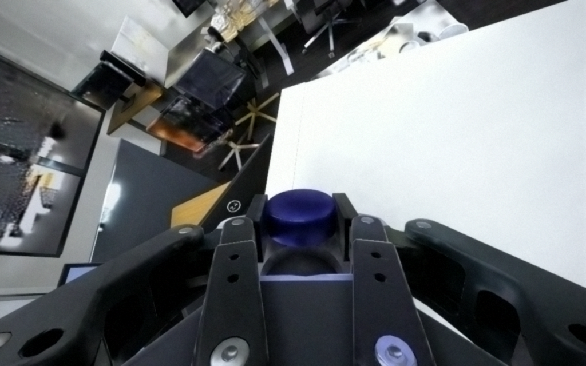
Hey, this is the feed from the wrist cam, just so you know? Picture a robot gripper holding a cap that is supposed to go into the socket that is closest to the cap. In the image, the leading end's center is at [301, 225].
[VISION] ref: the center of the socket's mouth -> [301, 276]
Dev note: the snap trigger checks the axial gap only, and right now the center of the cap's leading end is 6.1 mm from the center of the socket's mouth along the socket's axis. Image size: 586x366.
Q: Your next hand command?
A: Swing the cap's back end 12° toward the viewer, pivoting on its leading end. Move the cap 28.8 mm toward the viewer. Then slide it straight in.
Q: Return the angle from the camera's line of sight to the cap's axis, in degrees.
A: 55°
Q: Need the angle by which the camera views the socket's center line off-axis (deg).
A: 31°
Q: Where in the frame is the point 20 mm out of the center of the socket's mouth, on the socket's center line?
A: [301, 251]
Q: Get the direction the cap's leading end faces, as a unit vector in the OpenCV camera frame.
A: [0.04, 0.92, 0.40]
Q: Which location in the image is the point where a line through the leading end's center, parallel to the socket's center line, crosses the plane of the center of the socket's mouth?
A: [301, 232]
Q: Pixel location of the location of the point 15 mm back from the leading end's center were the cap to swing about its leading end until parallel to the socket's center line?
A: [300, 207]
